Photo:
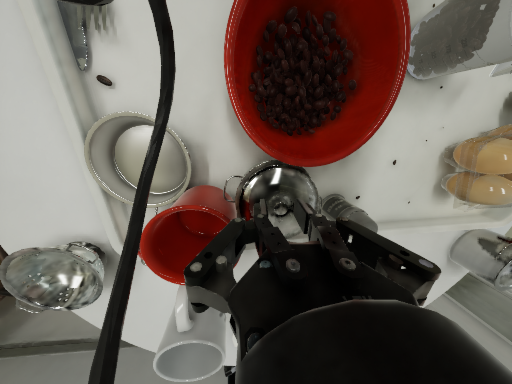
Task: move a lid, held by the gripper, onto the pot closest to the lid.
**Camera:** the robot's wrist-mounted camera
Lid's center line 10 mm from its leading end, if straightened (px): (281, 208)
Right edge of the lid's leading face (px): (318, 204)
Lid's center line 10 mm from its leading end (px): (280, 208)
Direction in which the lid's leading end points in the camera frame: [-0.04, -0.27, 0.96]
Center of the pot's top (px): (276, 200)
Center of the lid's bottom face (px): (279, 204)

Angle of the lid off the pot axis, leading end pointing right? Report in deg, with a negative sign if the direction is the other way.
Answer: 6

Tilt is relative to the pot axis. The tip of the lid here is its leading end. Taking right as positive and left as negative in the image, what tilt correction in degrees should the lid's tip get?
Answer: -6°
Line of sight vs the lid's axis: 23°
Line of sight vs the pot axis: 28°
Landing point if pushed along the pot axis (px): (277, 202)

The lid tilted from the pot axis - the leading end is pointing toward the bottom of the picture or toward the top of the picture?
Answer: Down

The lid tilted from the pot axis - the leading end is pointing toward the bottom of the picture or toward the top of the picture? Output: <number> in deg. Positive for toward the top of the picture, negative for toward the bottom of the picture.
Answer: -4

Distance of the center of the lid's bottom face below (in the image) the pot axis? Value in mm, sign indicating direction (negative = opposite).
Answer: 2.1
